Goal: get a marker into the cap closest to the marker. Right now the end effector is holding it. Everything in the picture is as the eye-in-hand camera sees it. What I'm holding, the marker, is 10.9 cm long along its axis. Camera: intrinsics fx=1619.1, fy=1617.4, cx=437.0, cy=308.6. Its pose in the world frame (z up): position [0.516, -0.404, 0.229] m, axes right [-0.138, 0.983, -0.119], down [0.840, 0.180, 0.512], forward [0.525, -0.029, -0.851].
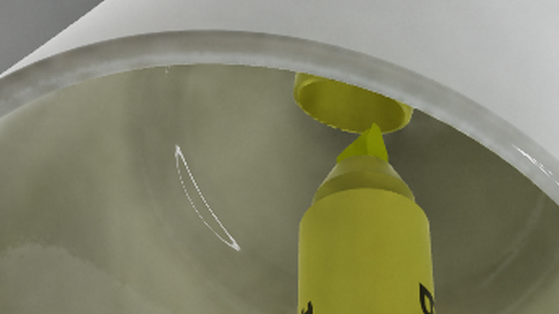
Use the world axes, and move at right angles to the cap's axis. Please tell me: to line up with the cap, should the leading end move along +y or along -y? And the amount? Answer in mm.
-y, 3 mm
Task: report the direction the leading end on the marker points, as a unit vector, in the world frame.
[-0.37, -0.21, -0.91]
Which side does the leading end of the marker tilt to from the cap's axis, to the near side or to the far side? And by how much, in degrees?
far side, 18°
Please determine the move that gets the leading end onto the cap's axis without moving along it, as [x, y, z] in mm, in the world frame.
[6.2, -3.2, -5.0]
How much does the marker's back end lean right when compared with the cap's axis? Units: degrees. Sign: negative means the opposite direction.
10
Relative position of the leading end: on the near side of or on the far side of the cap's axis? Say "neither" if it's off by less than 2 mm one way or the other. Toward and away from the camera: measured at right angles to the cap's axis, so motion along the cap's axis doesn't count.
near side
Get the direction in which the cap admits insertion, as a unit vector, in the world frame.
[-0.63, 0.00, -0.78]
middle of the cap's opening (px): [351, 107]
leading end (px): [364, 130]
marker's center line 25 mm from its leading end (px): [369, 287]
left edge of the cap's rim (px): [297, 94]
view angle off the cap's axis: 64°
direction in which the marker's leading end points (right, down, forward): [-0.05, -0.81, 0.58]
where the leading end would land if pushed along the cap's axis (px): [375, 83]
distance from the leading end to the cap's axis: 9 mm
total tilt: 20°
